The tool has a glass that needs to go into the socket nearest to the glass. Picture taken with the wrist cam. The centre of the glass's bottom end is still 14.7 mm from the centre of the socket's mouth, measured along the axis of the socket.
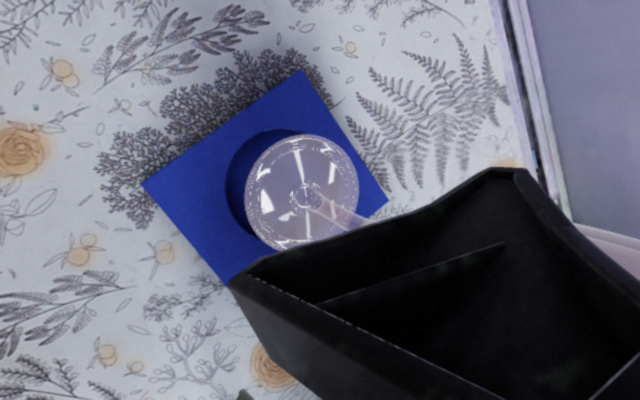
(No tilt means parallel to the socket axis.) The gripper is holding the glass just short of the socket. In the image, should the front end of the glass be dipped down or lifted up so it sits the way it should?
down

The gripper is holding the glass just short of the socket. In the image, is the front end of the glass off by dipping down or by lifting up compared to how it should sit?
up

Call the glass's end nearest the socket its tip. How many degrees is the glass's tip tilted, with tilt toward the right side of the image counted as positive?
-5°

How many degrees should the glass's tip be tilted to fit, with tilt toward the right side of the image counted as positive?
5°

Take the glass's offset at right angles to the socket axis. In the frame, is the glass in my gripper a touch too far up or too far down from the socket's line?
down
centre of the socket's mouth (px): (284, 186)
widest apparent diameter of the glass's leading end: 121 px
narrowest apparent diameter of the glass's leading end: 110 px
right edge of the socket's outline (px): (339, 185)
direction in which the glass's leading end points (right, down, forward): [-0.39, -0.22, 0.90]
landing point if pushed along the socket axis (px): (297, 193)
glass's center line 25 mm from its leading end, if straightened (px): (316, 198)
